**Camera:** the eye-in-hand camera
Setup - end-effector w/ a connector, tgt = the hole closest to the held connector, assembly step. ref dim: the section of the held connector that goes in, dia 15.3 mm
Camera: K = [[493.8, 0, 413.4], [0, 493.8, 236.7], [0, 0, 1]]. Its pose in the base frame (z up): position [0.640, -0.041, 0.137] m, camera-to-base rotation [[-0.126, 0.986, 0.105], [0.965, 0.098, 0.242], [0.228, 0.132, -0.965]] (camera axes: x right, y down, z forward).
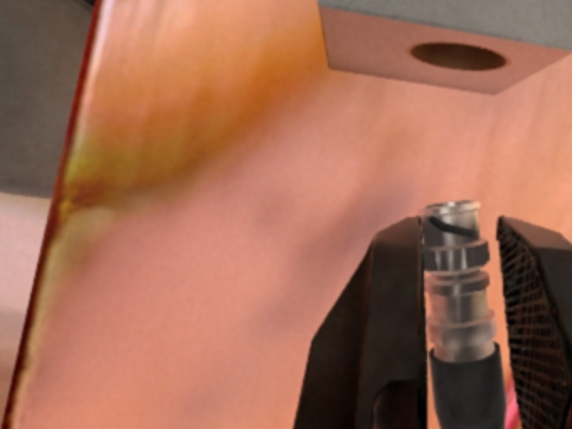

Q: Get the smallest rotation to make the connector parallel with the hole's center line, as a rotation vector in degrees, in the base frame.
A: [0, 1, -14]
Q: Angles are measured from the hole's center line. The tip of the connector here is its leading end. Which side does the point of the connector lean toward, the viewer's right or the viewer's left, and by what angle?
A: The viewer's left, 14°
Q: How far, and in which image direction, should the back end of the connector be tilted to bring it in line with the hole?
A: 14° to the left
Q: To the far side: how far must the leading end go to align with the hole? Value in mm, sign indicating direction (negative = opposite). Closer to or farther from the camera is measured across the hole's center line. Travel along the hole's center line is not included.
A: 5.6
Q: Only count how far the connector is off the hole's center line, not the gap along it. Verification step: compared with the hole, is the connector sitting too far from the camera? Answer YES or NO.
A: NO
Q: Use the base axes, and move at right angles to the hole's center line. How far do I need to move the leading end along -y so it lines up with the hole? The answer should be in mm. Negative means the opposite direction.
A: 0.2
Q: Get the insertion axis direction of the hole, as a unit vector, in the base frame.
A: [-1.00, 0.00, 0.00]
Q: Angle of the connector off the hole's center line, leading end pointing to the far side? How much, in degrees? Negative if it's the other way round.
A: -3
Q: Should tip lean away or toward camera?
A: away
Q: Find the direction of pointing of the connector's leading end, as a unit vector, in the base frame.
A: [-0.97, -0.25, -0.02]
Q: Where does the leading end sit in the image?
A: (447, 204)
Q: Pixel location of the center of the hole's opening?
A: (457, 57)
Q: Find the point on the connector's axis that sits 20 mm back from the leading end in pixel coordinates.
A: (458, 299)
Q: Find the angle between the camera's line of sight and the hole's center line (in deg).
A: 76 deg
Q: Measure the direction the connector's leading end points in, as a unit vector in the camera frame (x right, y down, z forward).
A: [-0.12, -0.98, -0.14]
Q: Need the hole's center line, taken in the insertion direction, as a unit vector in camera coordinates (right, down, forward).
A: [0.13, -0.99, -0.10]
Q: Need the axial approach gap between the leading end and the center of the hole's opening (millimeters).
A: 30.3 mm
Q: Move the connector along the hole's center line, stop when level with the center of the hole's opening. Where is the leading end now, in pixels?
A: (468, 51)
